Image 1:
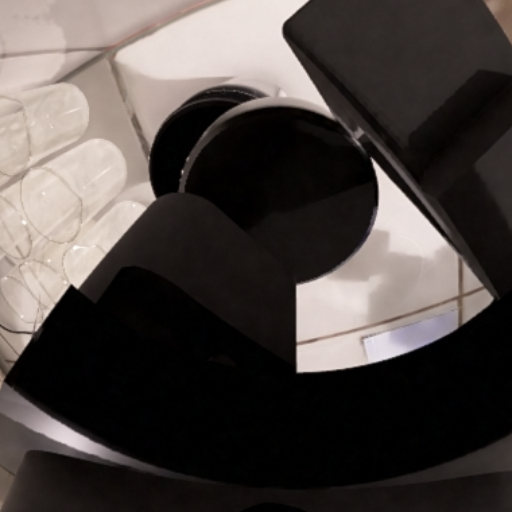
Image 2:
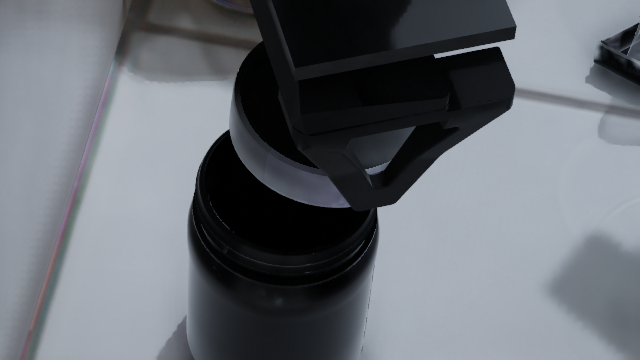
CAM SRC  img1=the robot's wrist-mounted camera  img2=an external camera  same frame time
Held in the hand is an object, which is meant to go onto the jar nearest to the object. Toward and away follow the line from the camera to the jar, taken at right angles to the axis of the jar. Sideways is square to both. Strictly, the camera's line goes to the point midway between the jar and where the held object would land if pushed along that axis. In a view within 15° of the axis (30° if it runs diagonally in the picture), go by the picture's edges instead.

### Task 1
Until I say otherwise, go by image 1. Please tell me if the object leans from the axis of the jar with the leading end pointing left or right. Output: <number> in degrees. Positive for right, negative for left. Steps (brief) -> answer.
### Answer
Leading end at [278, 188]
10 mm back along its center line: [279, 200]
If it were straight, that would be at [277, 200]
The difference has a component of 1.9 px right
At about 3.04 px/mm, that's 1.9 / 3.04 = 0.6 mm
Its rear end leans asin(0.6 / 10) = 3° that way, so its leading end points left
=> -3
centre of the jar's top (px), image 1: [217, 177]
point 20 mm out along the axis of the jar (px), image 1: [204, 200]
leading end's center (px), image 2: [327, 129]
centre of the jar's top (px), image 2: [287, 182]
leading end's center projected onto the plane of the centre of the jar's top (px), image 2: [326, 137]
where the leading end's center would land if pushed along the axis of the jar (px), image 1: [279, 183]
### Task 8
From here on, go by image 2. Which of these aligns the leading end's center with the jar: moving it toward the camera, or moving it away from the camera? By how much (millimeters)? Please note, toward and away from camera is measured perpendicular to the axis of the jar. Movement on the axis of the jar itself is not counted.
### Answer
toward, 19.8 mm
